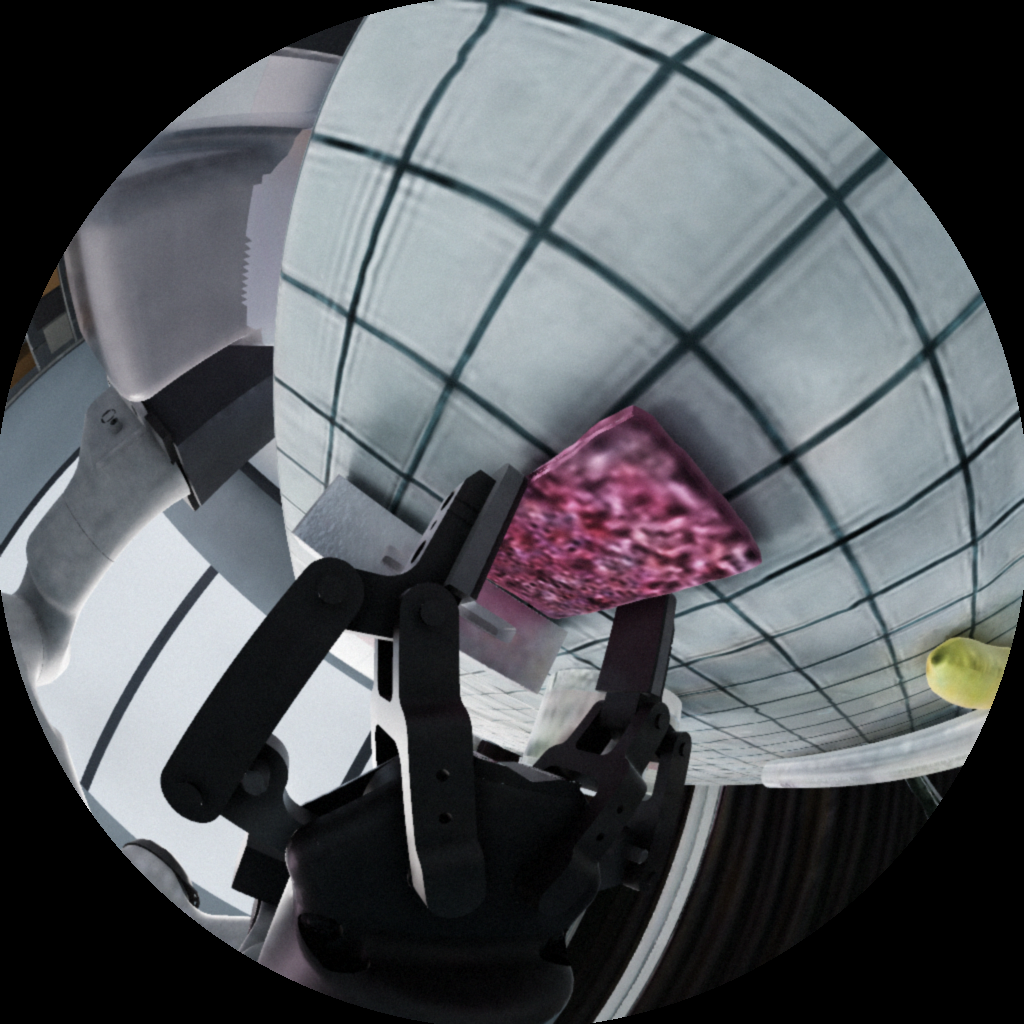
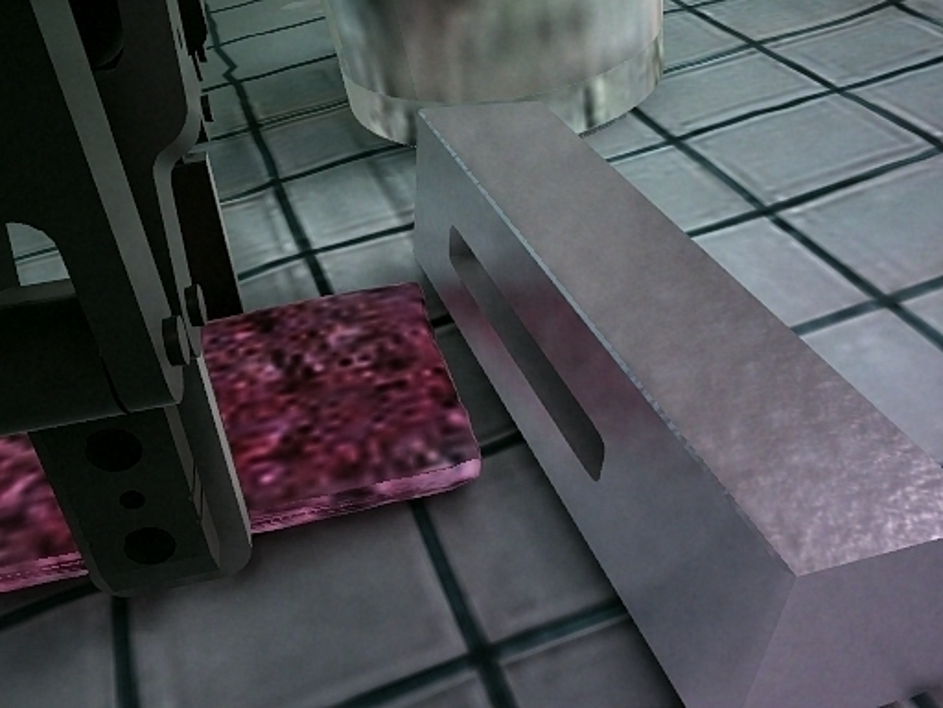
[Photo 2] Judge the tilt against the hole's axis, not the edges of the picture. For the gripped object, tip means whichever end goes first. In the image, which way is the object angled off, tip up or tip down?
Tip up
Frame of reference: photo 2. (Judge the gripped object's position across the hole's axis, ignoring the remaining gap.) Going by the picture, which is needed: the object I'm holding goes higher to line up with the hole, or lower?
higher
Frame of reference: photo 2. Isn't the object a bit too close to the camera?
No
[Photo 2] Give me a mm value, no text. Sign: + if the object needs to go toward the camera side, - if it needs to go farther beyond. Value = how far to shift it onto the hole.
21
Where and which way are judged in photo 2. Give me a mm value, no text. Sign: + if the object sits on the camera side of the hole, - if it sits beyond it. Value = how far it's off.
-21
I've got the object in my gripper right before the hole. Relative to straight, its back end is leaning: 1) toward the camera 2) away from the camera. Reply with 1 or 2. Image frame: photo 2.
2
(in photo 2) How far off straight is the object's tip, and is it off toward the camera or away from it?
12°, toward the camera
